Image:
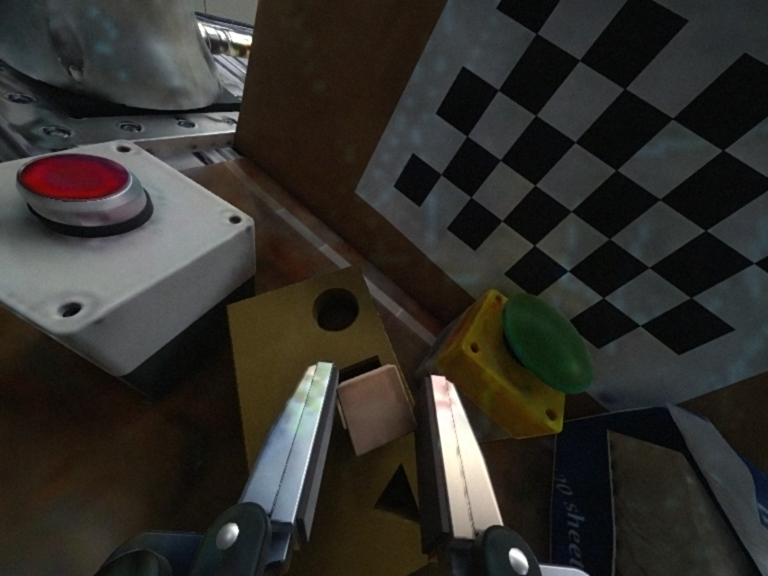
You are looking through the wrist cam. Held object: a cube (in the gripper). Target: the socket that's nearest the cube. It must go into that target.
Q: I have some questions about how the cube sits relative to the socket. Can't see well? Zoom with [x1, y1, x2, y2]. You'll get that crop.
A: [300, 330, 470, 500]
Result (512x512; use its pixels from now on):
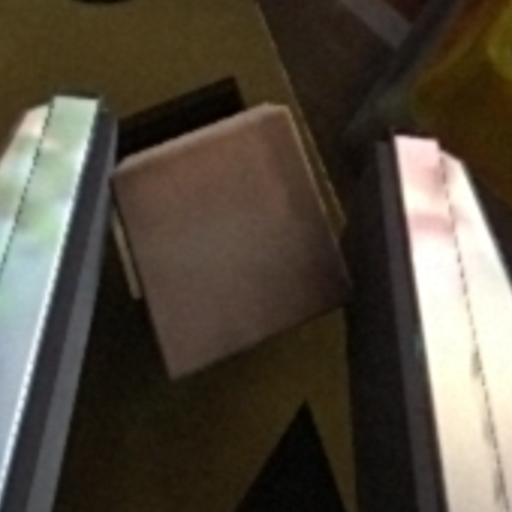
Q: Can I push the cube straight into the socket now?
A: Not yet. Swing the cube's rear end 4° left and 9° up in the image, pivoting on its leading end. Move the cube 5 mm left and 3 mm up in the image. Then push it straight in.
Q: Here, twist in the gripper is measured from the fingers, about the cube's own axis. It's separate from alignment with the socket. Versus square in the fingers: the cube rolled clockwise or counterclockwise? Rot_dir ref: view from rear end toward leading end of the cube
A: Counterclockwise
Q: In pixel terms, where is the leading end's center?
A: [221, 208]
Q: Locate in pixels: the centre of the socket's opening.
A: [186, 180]
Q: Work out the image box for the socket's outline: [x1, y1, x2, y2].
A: [86, 74, 292, 301]
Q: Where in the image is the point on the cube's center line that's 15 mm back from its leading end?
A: [228, 230]
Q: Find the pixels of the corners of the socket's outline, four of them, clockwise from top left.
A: [86, 132], [233, 74], [292, 231], [133, 301]
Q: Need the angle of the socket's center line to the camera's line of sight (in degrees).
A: 4°
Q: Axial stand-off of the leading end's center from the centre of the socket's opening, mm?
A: Can't tell exactly when looking along the axis: roughly 0 to 10 mm. A side view would help.
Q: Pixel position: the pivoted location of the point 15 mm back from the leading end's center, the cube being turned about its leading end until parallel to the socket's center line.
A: [220, 204]
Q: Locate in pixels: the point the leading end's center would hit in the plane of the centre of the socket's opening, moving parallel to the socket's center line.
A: [222, 209]
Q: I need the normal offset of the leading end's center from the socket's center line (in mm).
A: 6 mm
